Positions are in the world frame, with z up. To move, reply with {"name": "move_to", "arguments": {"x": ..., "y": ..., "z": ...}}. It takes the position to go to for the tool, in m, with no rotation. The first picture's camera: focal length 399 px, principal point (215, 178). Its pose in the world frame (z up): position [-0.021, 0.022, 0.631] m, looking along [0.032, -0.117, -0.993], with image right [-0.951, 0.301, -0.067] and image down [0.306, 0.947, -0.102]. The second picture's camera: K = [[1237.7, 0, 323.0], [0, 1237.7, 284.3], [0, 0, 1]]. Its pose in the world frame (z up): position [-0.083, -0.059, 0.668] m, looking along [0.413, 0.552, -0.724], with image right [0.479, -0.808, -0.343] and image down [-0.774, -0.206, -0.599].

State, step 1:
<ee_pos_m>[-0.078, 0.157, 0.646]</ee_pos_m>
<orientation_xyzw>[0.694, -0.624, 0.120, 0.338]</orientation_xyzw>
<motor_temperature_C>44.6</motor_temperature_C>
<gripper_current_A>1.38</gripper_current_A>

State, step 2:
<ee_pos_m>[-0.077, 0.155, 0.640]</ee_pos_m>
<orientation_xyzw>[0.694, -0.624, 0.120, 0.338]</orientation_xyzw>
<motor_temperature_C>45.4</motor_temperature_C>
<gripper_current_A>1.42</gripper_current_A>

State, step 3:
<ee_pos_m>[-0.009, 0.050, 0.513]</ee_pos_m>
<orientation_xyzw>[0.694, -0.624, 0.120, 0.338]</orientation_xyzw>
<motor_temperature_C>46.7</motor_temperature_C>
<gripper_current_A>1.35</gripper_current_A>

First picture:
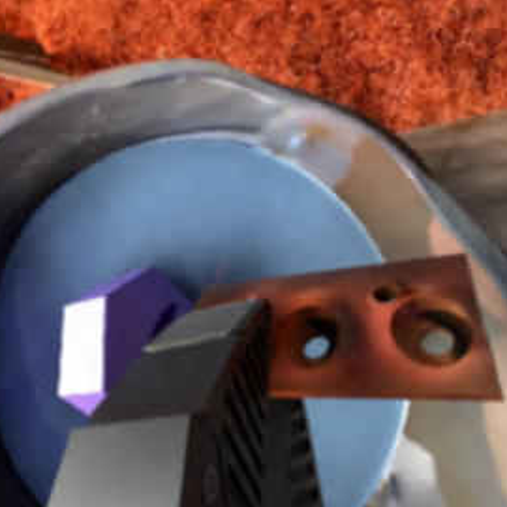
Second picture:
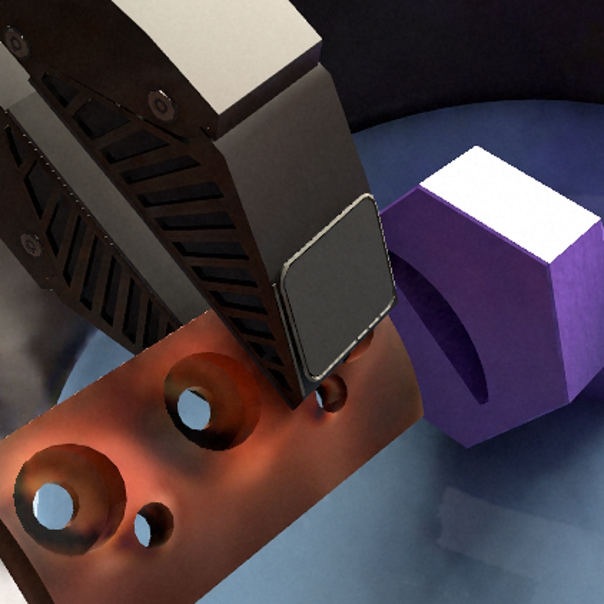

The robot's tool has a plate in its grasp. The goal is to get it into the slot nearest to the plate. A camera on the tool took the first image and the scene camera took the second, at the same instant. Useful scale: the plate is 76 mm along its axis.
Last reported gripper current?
1.35 A
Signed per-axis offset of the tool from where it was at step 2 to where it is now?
[0.068, -0.105, -0.127]
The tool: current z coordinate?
0.513 m
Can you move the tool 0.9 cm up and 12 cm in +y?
{"name": "move_to", "arguments": {"x": -0.009, "y": 0.170, "z": 0.522}}
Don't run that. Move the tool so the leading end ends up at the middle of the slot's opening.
{"name": "move_to", "arguments": {"x": 0.011, "y": 0.057, "z": 0.483}}
